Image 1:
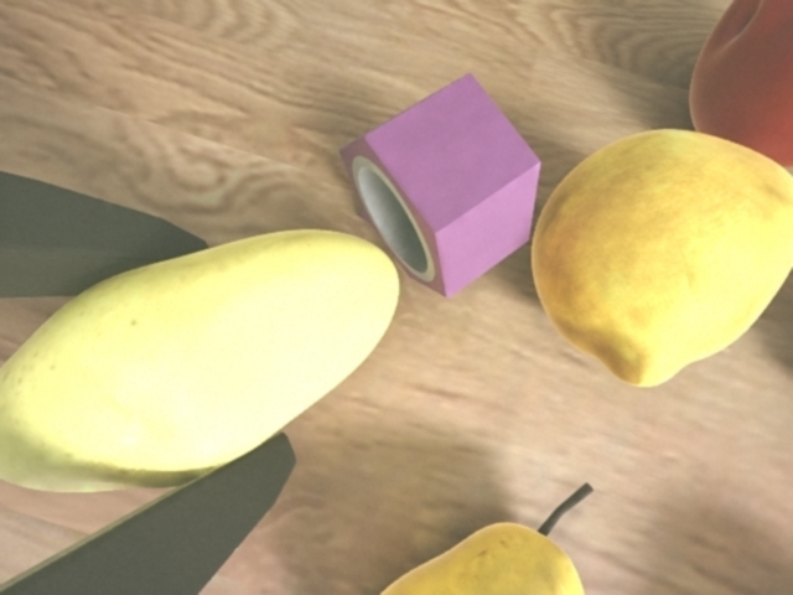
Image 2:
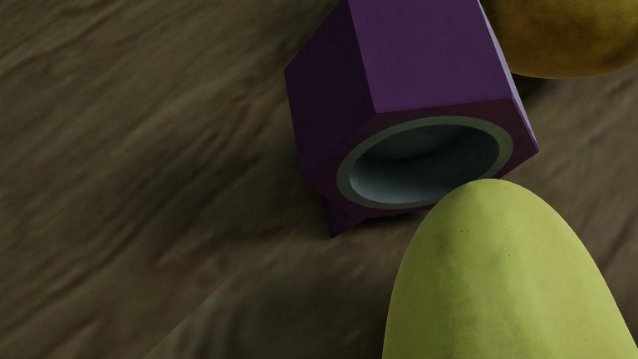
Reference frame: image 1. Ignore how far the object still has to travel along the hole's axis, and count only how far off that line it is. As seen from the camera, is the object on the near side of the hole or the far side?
near
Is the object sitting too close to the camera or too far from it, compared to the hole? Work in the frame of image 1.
Too close
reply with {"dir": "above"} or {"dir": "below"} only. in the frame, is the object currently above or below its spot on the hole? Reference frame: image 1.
{"dir": "below"}
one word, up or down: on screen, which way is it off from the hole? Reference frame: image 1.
down
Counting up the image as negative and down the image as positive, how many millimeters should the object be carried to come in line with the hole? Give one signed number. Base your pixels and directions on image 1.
-11.4 mm
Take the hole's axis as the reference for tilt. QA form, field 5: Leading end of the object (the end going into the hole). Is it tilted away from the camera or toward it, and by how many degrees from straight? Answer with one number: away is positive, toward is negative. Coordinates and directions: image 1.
-8°
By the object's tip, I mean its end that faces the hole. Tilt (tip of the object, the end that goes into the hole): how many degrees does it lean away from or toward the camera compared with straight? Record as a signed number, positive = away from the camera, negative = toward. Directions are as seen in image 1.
-8°
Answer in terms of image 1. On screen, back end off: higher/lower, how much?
Higher, 9°
